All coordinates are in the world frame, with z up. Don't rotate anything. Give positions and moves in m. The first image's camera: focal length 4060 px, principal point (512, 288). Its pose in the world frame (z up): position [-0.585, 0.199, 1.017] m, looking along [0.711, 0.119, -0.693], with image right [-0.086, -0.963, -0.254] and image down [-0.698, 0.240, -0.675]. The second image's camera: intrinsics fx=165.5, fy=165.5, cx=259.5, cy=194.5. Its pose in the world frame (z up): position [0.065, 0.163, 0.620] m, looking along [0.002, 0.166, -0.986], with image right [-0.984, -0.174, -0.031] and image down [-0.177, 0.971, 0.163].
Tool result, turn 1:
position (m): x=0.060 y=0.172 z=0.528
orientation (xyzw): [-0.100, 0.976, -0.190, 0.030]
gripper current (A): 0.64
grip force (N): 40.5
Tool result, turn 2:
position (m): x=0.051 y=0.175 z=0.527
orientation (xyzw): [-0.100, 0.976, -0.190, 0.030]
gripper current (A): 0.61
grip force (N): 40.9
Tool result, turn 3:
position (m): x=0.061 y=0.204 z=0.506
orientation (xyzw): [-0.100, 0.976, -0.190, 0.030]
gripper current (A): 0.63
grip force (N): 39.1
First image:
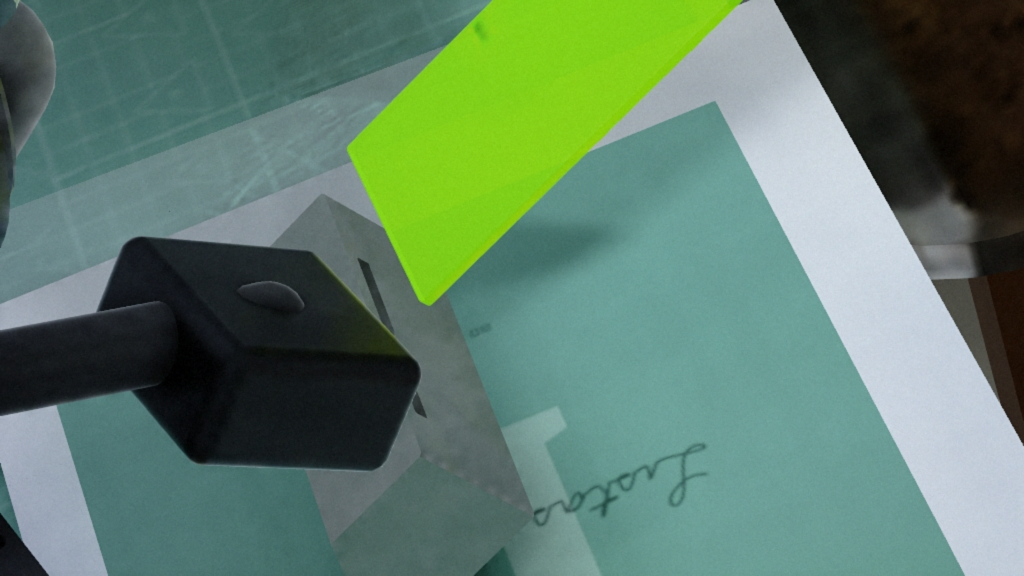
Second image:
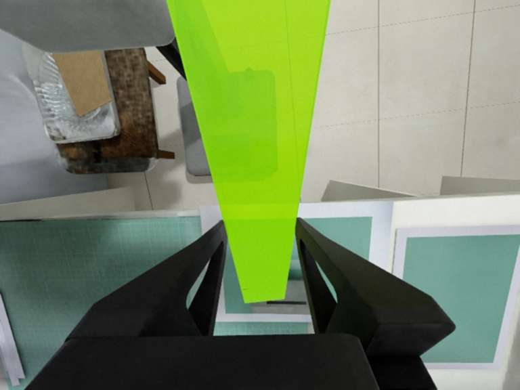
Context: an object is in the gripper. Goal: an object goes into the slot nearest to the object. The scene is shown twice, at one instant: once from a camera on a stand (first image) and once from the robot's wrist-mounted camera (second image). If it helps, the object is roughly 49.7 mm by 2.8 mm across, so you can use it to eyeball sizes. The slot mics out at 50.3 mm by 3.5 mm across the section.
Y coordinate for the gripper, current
0.204 m

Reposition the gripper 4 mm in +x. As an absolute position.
x=0.065 y=0.204 z=0.506

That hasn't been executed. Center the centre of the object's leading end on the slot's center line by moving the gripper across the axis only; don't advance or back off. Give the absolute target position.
x=0.034 y=0.199 z=0.506
